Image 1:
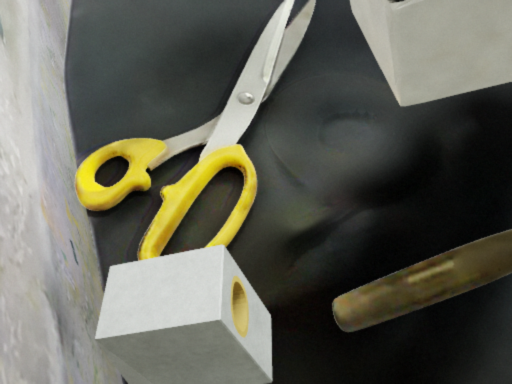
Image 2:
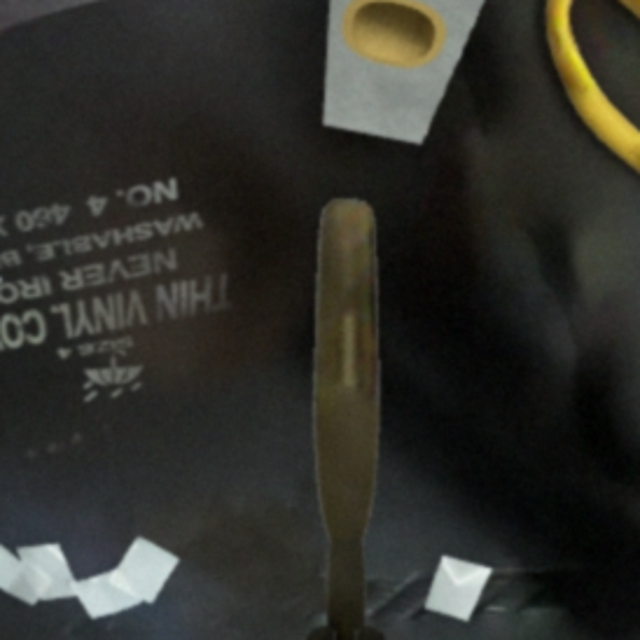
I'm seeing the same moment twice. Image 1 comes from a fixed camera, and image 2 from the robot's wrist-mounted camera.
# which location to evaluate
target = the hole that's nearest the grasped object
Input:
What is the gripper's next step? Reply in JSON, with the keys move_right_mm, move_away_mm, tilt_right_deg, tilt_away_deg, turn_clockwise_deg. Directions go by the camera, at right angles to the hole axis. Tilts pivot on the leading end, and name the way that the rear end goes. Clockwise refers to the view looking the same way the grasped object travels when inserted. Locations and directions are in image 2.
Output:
{"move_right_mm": 3.9, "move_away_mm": -11.6, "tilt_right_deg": -8, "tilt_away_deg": 11, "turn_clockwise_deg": 0}
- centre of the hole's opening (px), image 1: [240, 306]
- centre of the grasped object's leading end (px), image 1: [336, 317]
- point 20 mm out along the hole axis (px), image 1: [296, 296]
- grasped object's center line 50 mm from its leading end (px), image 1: [482, 261]
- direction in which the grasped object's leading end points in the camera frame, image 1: [-0.86, 0.42, 0.29]
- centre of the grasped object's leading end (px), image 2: [347, 208]
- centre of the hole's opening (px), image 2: [393, 33]
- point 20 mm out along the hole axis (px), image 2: [377, 134]
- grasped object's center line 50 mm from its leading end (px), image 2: [345, 429]
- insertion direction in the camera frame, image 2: [0.15, -0.99, -0.03]
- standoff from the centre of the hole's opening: 30.7 mm
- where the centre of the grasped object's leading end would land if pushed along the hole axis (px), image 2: [368, 69]
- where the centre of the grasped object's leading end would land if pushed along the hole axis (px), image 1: [251, 330]

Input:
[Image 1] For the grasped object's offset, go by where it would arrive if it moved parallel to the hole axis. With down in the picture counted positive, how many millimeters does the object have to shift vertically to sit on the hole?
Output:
-8.6 mm

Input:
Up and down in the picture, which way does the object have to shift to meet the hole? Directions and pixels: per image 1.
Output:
Up
